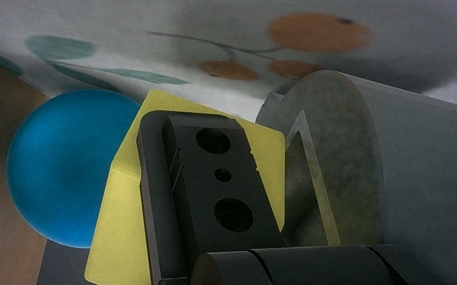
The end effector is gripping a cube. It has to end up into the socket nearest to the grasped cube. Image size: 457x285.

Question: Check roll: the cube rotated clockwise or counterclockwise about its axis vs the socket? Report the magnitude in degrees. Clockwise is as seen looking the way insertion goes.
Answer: 6 deg counterclockwise
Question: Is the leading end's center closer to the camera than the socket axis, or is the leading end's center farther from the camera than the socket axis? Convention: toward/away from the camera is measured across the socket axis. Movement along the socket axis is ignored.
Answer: Farther
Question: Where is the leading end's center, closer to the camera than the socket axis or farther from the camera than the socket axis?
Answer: Farther
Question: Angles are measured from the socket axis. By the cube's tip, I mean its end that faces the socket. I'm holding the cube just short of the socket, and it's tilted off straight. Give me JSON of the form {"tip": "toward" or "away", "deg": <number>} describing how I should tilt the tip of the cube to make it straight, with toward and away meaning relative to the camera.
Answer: {"tip": "away", "deg": 7}
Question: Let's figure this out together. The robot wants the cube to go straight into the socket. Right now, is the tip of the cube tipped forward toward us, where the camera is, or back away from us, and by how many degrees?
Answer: Forward toward us, 7 degrees.
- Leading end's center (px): (257,227)
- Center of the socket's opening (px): (278,239)
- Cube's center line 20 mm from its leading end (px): (180,201)
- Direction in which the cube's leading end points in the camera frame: [0.94, 0.33, 0.08]
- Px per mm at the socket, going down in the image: 4.3
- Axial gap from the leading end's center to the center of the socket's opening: 4 mm
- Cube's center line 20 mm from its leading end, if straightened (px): (178,213)
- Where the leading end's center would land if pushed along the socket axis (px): (273,229)
